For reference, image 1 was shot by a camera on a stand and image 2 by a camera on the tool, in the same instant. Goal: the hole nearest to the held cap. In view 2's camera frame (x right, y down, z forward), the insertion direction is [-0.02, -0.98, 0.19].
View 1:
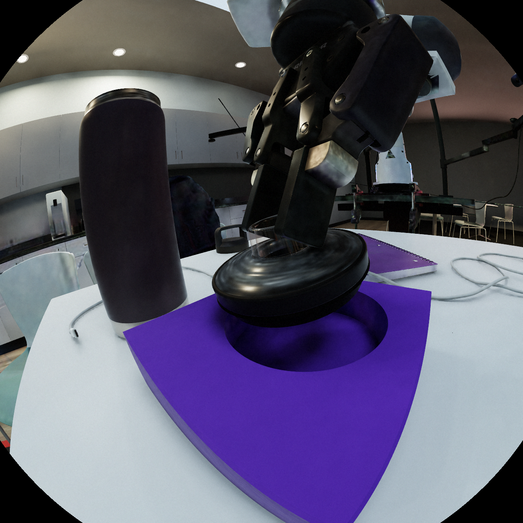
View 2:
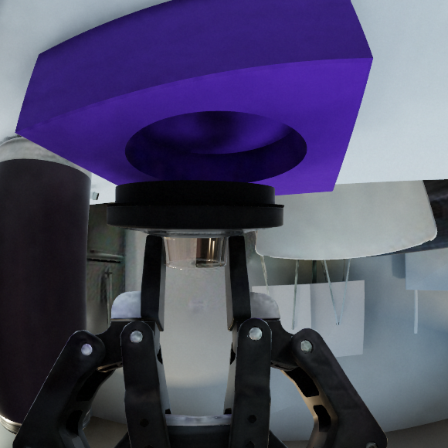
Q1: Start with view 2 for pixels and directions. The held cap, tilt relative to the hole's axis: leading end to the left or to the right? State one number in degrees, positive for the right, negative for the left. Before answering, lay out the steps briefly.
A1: Leading end at [195, 188]
30 mm back along its center line: [194, 256]
If it were straight, that would be at [195, 257]
The difference has a component of 1.1 px to the left
At about 2.31 px/mm, that's 1.1 / 2.31 = 0.5 mm
Its rear end leans asin(0.5 / 30) = 1° that way, so its leading end points to the right
Answer: 1

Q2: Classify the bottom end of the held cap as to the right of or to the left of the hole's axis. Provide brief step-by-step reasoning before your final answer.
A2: Leading end at [195, 188], hole at [216, 158]
Gap along the axis ≈ 14.6 mm
Pushed straight in, it lands at [195, 158]
Its miss has a component of 20.7 px to the left
Scale that way ≈ 2.2 px/mm
Offset = 20.7 / 2.2 = 9.4 mm
Answer: left

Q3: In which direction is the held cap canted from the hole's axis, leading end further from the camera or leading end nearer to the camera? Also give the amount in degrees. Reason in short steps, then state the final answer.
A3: If it were straight, the held cap would be seen about 73° from end-on
It's seen about 85° from end-on
Its rear end leans 85 - 73 = 12° further from the camera, so its leading end points nearer to the camera
Answer: nearer, 12 degrees

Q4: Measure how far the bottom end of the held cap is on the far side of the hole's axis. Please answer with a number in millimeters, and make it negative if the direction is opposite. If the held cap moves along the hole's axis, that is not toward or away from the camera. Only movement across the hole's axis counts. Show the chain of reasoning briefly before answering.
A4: View 2: leading end at [195, 188], hole at [216, 158]
View 1: leading end at [293, 282], hole at [306, 314]
Let g be the gap along the axis, d the offset away from view 2's camera, and s the offset to the right in view 2
s ≈ -9.4 mm
In view 2 it looks 13.3 mm out along the axis: 0.92 g + 0.39 d + 0.01 s = 13.3
In view 1 it looks -5.8 mm across the axis (right is positive): -0.77 d + 0.64 s = -5.8
Solving: g = 14.7 mm, d = -0.3 mm
Answer: -0.3
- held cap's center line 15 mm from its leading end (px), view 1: [286, 255]
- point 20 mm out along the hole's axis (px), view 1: [305, 277]
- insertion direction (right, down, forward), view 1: [0.10, 0.96, 0.26]
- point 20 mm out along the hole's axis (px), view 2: [216, 200]
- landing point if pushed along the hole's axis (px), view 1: [295, 307]

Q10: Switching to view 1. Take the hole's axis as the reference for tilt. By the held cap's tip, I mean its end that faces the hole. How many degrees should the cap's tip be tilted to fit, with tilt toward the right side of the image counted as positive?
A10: -10°

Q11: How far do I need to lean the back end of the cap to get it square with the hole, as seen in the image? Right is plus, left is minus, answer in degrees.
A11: 10°
